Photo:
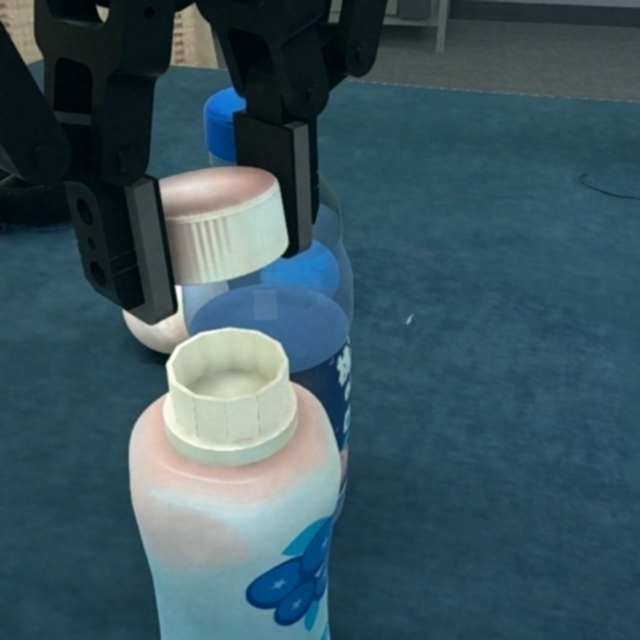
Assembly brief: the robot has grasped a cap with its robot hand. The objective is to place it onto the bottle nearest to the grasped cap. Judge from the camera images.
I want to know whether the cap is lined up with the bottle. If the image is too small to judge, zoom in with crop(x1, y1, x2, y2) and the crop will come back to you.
crop(70, 190, 390, 510)
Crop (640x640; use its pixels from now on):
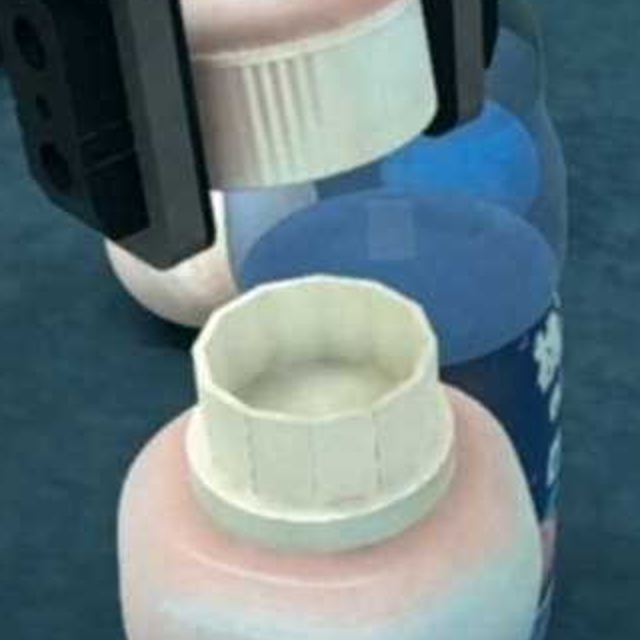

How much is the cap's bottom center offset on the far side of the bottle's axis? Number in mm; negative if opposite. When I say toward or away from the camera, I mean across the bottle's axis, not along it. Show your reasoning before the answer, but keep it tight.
Bottom at (286, 128), bottle at (315, 345)
Gap along the axis ≈ 34.1 mm
Pushed straight on, it lands at (303, 335)
Its miss has a component of 10.9 px away from the camera
Scale that way ≈ 4.26 px/mm
Offset = 10.9 / 4.26 = 2.6 mm
So: 2.6

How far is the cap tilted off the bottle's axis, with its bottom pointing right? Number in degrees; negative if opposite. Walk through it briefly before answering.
Bottom at (286, 128)
10 mm back along its center line: (271, 56)
If it were straight, that would be at (280, 60)
The difference has a component of 8.6 px left
At about 7.86 px/mm, that's 8.6 / 7.86 = 1.1 mm
Its top leans asin(1.1 / 10) = 6° that way, so its bottom points right
So: 6

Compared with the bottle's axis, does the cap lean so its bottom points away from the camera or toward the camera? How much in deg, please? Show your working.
If it were straight, the cap would be seen about 60° from end-on
It's seen about 70° from end-on
Its top leans 70 - 60 = 10° away from the camera, so its bottom points toward the camera
So: toward, 10 deg

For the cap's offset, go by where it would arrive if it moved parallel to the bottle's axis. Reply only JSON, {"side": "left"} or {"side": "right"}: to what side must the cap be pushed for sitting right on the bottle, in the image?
{"side": "right"}

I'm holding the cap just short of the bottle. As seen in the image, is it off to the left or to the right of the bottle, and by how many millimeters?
To the left, 1.5 mm

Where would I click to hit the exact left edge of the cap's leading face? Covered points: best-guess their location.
(133, 155)

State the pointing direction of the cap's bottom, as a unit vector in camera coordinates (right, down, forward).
[0.13, 0.89, 0.44]

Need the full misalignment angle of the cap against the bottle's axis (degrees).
11 deg
